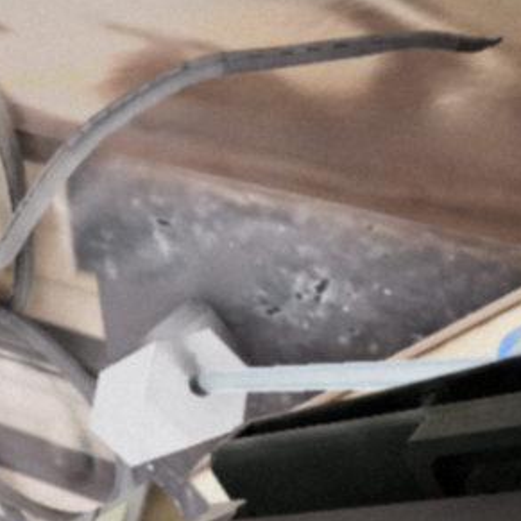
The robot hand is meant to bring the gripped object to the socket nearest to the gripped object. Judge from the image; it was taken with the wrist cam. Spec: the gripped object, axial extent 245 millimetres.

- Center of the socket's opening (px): (200, 384)
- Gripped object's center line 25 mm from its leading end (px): (248, 379)
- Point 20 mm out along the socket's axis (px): (231, 370)
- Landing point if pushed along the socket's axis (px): (200, 383)
